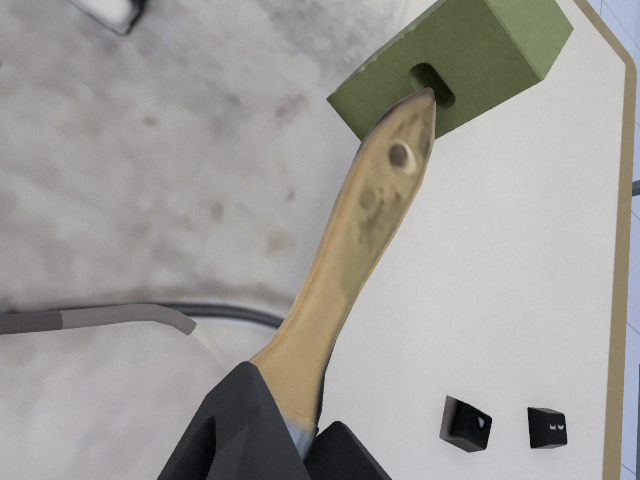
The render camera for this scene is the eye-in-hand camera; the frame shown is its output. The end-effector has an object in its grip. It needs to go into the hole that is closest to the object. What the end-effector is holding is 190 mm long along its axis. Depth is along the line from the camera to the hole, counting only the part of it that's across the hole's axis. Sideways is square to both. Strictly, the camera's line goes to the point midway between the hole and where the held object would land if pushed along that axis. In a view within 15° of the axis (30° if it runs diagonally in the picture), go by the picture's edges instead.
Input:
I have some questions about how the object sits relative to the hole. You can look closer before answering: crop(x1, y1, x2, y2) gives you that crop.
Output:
crop(300, 20, 510, 230)
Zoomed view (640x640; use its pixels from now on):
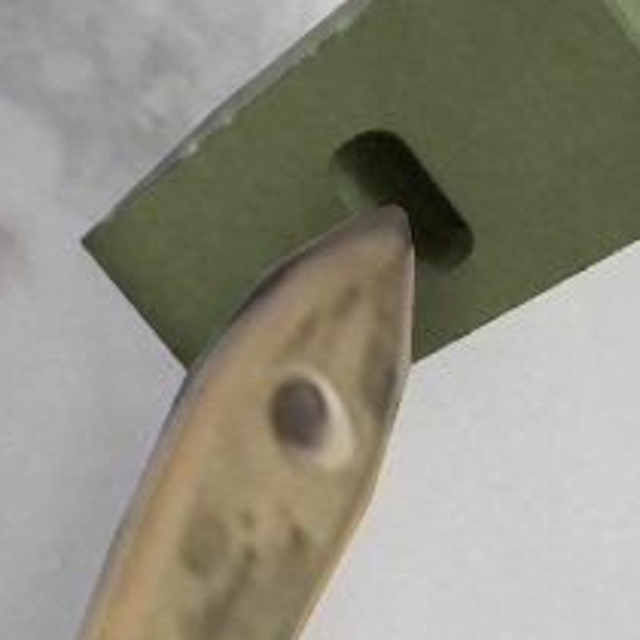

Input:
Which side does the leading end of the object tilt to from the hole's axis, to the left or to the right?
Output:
Left

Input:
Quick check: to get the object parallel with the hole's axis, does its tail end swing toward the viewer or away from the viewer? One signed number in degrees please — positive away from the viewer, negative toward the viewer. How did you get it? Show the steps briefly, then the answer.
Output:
Leading end at [389, 216]
50 mm back along its center line: [227, 560]
If it were straight, that would be at [172, 478]
The difference has a component of 37.0 px away from the viewer
At about 7.18 px/mm, that's 37.0 / 7.18 = 5.2 mm
Its tail end leans asin(5.2 / 50) = 6° that way, so its leading end points toward the viewer
So: -6

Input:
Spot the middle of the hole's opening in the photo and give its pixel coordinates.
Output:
[399, 206]

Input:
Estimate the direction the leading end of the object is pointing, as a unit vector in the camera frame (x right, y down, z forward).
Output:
[0.40, -0.78, 0.47]

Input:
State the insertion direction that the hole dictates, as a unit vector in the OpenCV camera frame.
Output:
[0.51, -0.64, 0.57]

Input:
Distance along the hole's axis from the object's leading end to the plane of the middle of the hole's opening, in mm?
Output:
3.1 mm

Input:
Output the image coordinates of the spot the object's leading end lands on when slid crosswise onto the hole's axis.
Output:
[388, 220]

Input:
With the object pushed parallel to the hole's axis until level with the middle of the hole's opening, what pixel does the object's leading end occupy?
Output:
[400, 203]
